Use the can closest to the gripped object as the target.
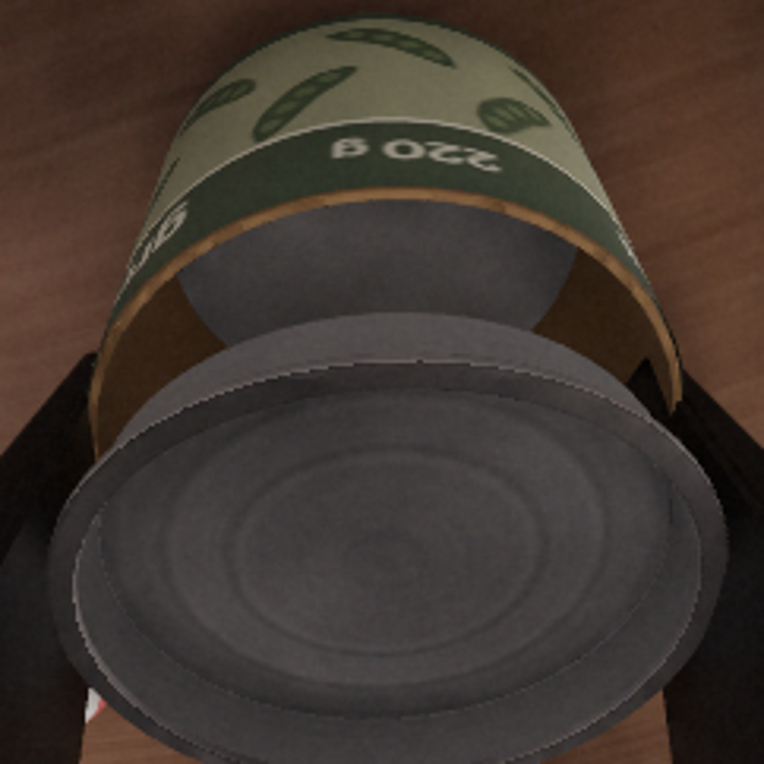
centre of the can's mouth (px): (389, 456)
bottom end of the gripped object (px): (387, 548)
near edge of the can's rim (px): (371, 198)
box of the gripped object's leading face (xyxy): [95, 308, 675, 708]
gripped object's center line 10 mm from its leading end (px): (391, 623)
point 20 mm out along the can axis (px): (399, 601)
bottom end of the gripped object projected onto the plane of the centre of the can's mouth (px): (383, 491)
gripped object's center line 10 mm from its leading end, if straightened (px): (391, 623)
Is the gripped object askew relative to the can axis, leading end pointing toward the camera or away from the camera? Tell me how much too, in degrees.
toward, 0.2°
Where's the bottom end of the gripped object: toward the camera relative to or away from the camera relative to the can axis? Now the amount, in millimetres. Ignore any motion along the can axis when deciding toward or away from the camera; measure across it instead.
away, 5.1 mm
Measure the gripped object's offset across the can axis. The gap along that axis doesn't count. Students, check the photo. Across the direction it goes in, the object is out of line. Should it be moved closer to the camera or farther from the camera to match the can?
Closer
